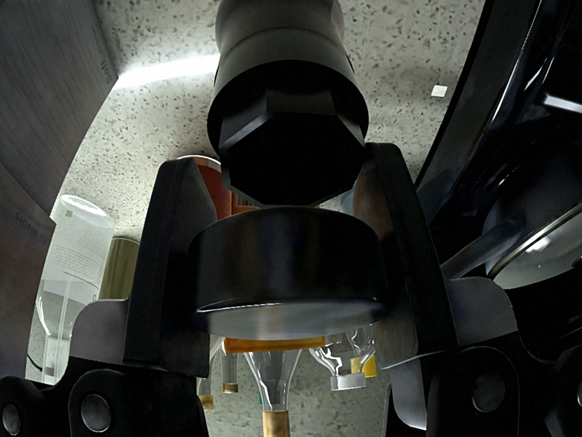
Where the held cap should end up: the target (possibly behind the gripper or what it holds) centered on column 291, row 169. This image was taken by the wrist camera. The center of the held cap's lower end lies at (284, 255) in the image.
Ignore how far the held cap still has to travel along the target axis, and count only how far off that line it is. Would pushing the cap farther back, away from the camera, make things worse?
Yes

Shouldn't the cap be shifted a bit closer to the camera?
Yes

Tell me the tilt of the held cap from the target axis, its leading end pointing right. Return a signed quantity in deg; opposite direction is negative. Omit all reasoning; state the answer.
0

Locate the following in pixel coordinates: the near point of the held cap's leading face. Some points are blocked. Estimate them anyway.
(278, 202)

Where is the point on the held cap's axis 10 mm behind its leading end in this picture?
(287, 312)

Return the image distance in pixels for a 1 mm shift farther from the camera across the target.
3.7

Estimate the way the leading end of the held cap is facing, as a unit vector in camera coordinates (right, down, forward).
[-0.06, -0.86, 0.51]

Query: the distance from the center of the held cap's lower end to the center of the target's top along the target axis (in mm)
13.5 mm

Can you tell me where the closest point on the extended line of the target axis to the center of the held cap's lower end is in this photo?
(297, 236)

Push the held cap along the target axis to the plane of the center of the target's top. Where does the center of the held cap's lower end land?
(280, 192)
